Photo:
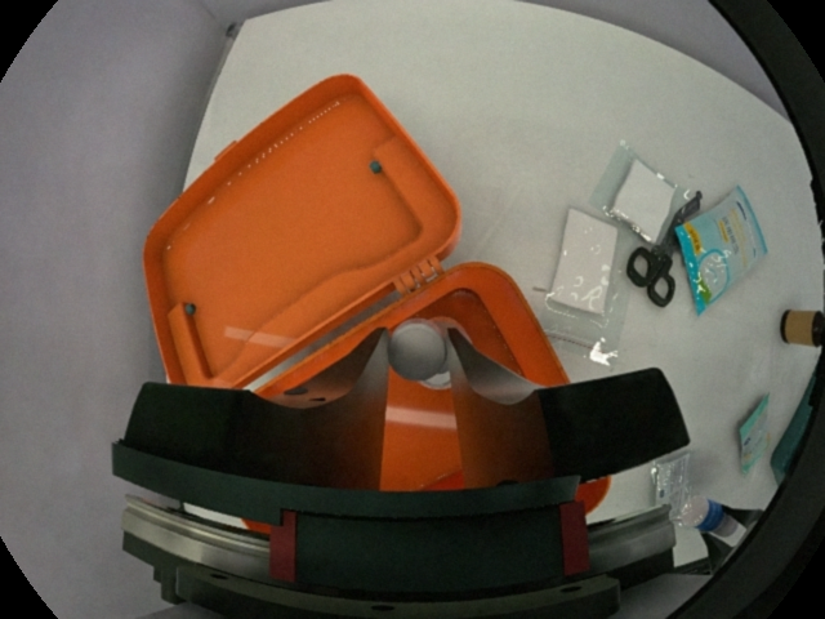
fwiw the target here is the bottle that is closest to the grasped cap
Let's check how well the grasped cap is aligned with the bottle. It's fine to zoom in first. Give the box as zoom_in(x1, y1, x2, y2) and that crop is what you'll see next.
zoom_in(310, 270, 480, 440)
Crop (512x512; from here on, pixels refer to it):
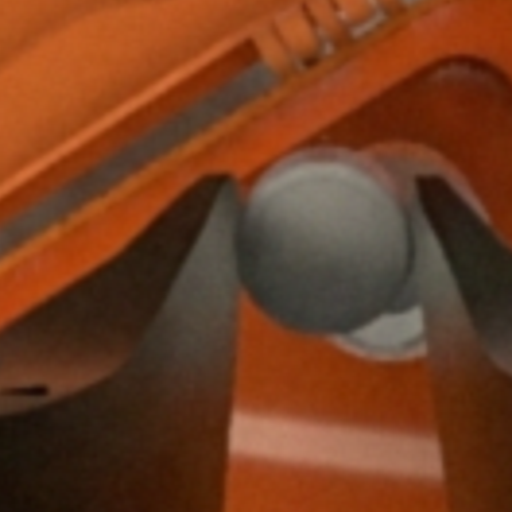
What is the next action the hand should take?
Swing the grasped cap's tail end 4° to the left and 2° toward the top of the picture, pivoting on its leading end. Move the grasped cap 9.9 mm to the right and 12.3 mm toward the bottom of the picture. Then push it straight on.
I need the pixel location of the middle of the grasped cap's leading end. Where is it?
(326, 228)
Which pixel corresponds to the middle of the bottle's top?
(385, 292)
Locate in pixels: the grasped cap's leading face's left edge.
(243, 228)
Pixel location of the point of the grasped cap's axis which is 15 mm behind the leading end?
(323, 245)
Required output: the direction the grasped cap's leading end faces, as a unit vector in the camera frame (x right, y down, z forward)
[0.05, -0.06, 1.00]
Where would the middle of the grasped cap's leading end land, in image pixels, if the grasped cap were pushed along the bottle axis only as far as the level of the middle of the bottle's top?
(329, 223)
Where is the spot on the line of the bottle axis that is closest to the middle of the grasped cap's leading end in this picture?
(384, 300)
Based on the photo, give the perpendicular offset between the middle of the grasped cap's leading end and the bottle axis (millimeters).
15.8
